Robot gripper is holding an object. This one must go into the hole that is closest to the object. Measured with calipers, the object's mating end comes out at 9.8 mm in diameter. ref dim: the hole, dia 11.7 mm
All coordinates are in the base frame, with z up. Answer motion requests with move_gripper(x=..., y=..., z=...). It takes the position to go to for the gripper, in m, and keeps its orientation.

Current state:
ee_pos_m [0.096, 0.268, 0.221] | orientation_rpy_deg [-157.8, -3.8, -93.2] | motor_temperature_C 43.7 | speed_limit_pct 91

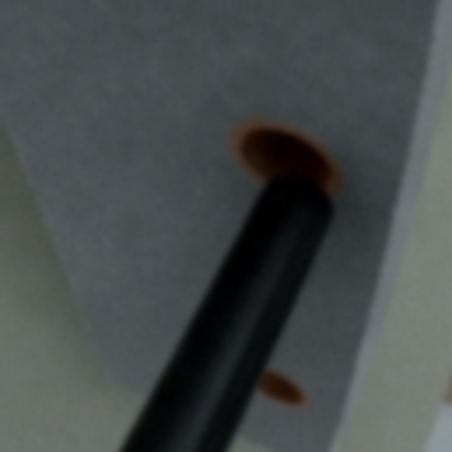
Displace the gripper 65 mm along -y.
move_gripper(x=0.096, y=0.203, z=0.221)
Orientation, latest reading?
[-157.8, -3.8, -93.2]
